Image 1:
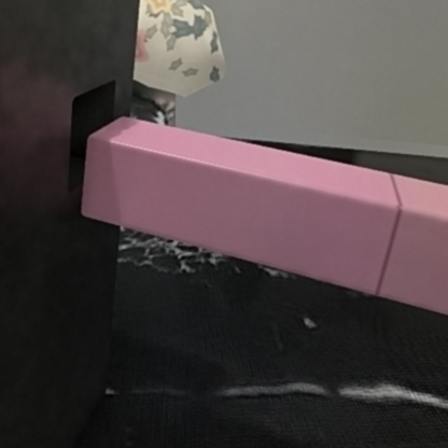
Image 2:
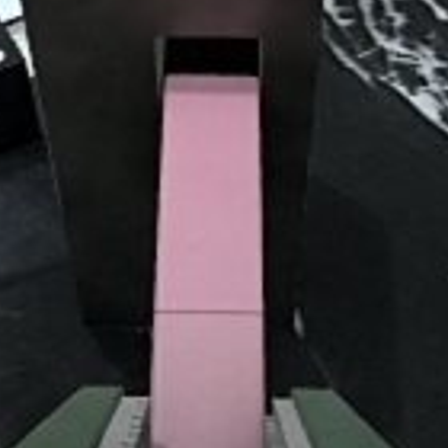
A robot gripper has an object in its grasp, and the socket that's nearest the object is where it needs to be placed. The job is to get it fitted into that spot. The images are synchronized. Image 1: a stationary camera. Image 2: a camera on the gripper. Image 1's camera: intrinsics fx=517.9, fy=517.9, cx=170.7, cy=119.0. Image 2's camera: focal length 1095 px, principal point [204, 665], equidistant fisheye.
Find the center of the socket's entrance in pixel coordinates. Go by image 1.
[93, 133]
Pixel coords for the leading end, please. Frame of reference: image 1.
[101, 163]
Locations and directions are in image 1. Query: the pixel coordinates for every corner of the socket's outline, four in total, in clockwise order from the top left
[72, 98], [116, 78], [109, 161], [67, 194]
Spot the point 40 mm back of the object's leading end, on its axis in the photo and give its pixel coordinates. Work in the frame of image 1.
[363, 226]
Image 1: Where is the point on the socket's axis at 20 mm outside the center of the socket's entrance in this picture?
[217, 160]
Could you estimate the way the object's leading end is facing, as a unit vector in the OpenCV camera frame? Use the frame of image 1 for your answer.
[-0.95, -0.20, 0.25]
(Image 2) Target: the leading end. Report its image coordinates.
[211, 104]
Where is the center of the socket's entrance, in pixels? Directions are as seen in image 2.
[209, 74]
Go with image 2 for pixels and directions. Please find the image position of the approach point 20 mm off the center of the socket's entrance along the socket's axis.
[205, 172]
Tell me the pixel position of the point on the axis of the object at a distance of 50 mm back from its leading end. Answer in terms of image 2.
[207, 391]
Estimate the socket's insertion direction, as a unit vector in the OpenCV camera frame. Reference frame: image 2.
[0.03, -0.96, 0.29]
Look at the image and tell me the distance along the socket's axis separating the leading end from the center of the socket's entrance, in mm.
2 mm
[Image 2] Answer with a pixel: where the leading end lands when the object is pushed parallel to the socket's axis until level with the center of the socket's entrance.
[211, 97]
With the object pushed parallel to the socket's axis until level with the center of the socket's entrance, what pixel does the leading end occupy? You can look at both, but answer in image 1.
[92, 161]
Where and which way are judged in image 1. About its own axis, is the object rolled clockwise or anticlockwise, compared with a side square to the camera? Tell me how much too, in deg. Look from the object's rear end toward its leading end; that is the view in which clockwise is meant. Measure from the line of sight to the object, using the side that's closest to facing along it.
Anticlockwise, 23 deg
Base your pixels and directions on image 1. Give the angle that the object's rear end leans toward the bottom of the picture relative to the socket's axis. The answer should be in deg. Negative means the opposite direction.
0
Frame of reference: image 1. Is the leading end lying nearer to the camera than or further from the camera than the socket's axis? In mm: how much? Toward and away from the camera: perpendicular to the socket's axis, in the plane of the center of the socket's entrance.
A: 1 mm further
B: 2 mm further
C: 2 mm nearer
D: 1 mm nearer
B
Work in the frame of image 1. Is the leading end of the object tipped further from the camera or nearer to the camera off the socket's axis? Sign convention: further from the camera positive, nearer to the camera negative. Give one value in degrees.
-1
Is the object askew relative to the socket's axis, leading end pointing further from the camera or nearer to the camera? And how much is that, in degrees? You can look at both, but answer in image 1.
Nearer, 1 deg
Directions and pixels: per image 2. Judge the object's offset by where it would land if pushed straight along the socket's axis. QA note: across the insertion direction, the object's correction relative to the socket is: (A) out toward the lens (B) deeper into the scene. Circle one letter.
A
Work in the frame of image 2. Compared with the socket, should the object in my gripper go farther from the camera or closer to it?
It should go closer to the camera.
